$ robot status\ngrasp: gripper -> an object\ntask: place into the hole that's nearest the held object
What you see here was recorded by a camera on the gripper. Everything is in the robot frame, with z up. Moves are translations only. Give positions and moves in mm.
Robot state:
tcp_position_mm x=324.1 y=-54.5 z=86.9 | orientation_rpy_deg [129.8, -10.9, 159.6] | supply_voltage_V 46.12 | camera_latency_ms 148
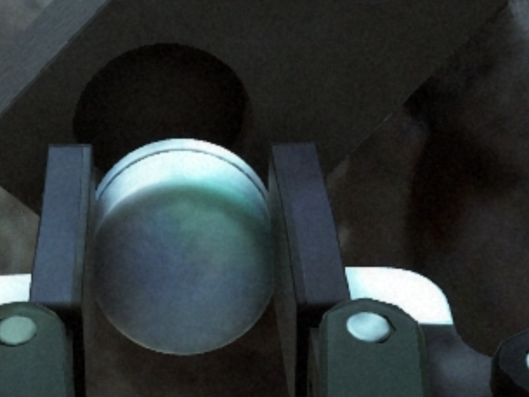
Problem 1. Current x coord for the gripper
324.1
